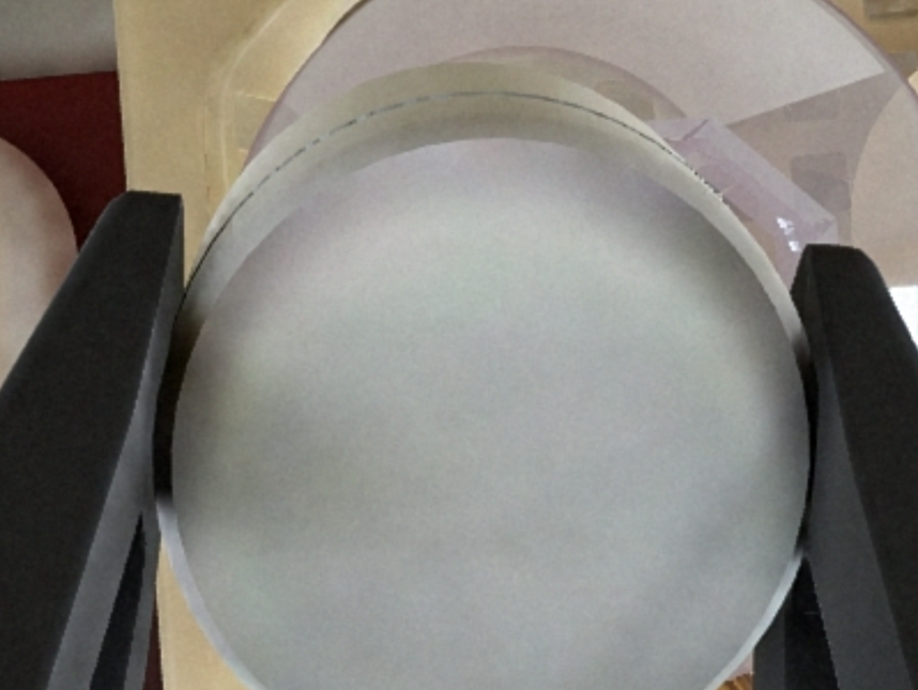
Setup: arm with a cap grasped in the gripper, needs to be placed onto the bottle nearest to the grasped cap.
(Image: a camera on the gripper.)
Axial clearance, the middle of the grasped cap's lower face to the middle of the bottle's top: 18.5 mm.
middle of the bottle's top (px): (652, 318)
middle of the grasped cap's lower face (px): (467, 347)
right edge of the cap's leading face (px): (750, 345)
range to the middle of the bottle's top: 15.6 cm
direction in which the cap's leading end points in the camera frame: [-0.10, 0.00, 1.00]
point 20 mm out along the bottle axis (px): (682, 319)
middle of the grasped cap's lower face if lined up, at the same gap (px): (680, 319)
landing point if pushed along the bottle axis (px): (465, 343)
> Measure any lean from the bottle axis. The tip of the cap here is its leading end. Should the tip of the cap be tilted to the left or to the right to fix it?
The tip should be tilted to the right.
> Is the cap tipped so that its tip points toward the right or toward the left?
Its tip points toward the left.
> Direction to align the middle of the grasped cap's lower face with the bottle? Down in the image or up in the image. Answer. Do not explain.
up
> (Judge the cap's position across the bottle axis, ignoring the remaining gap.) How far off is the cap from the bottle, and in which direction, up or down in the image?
1.6 mm down
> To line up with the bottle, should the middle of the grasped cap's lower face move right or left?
right
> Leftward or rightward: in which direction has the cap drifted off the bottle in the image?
Leftward
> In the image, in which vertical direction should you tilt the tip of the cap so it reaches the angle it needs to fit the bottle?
Down
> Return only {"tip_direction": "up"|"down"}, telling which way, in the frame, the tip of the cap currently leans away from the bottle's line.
{"tip_direction": "up"}
